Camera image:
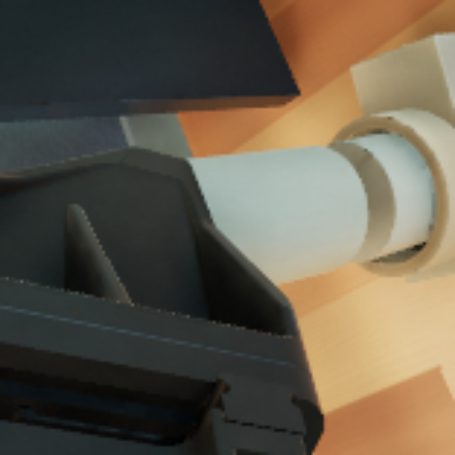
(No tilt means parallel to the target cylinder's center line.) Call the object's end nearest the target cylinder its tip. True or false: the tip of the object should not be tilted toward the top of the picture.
False
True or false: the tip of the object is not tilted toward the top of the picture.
True
